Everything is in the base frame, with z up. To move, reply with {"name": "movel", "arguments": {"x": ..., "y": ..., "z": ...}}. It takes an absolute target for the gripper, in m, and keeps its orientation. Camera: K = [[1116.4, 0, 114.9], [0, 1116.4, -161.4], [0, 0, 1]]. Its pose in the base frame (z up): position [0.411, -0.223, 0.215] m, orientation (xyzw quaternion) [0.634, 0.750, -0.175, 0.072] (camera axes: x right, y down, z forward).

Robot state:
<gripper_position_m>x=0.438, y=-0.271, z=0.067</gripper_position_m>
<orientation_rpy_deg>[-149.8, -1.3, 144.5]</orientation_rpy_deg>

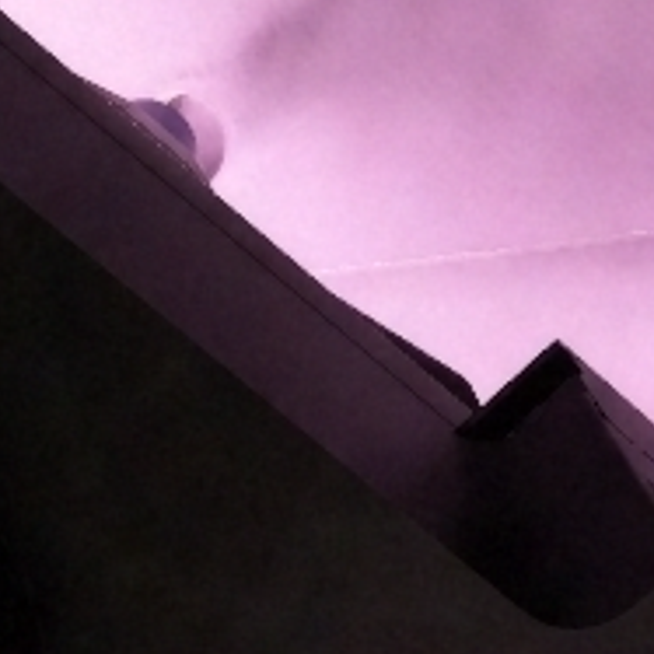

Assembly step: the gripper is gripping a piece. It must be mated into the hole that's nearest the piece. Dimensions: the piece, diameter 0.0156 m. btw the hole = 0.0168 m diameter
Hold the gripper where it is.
{"name": "movel", "arguments": {"x": 0.438, "y": -0.271, "z": 0.067}}
